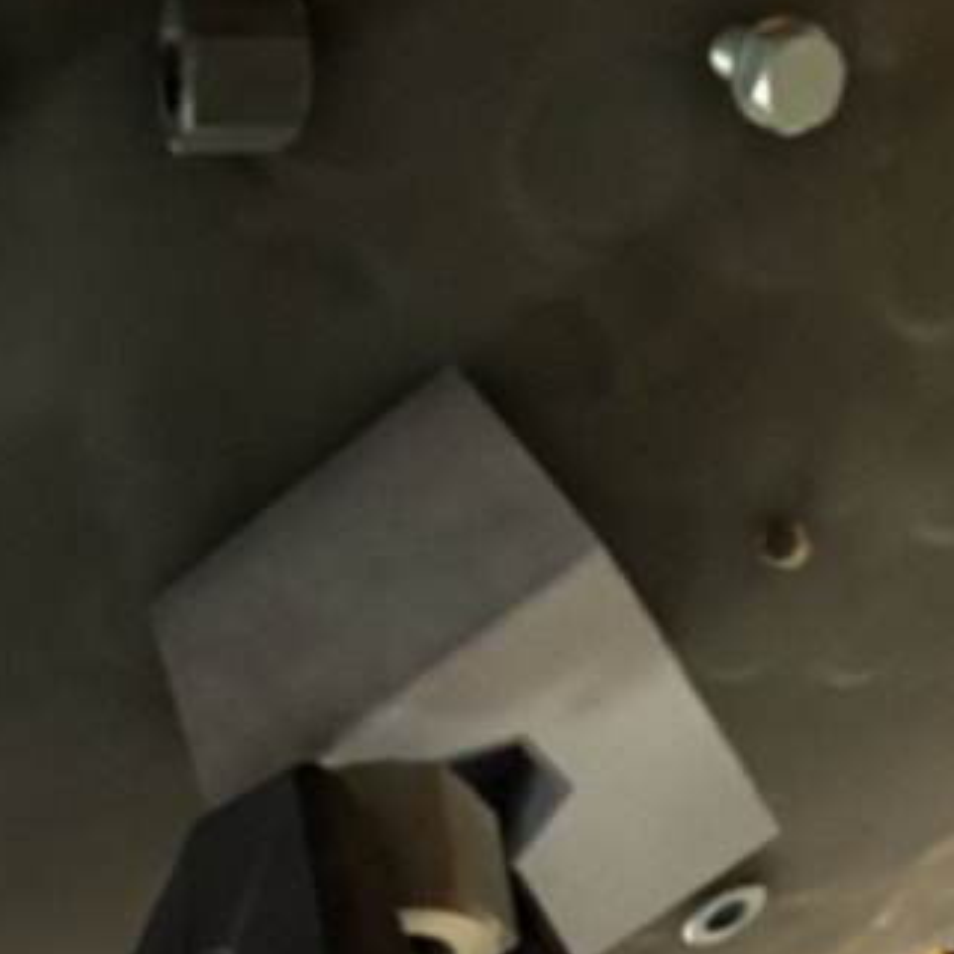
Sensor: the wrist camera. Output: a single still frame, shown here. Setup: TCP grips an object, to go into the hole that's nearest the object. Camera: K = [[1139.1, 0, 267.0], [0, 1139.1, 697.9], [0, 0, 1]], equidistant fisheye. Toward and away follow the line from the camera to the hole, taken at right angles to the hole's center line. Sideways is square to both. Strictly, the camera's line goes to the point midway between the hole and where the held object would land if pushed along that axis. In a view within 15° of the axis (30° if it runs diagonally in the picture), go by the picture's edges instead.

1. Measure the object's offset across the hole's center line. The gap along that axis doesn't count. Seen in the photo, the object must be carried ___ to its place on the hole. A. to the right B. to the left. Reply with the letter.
A

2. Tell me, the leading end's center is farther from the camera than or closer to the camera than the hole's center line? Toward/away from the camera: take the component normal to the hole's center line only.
Closer

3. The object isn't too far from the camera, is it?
No, it isn't.

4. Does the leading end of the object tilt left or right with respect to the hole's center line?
Right

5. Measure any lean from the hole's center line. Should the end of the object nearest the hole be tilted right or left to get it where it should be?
left

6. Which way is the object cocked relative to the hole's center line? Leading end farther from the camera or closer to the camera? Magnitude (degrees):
1° closer

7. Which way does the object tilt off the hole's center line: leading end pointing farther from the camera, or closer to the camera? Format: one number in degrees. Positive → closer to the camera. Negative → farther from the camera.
1

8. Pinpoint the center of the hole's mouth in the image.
(461, 823)

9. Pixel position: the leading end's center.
(375, 819)

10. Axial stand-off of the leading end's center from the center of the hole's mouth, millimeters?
7.0 mm

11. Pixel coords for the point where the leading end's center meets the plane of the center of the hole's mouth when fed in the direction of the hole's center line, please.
(350, 760)
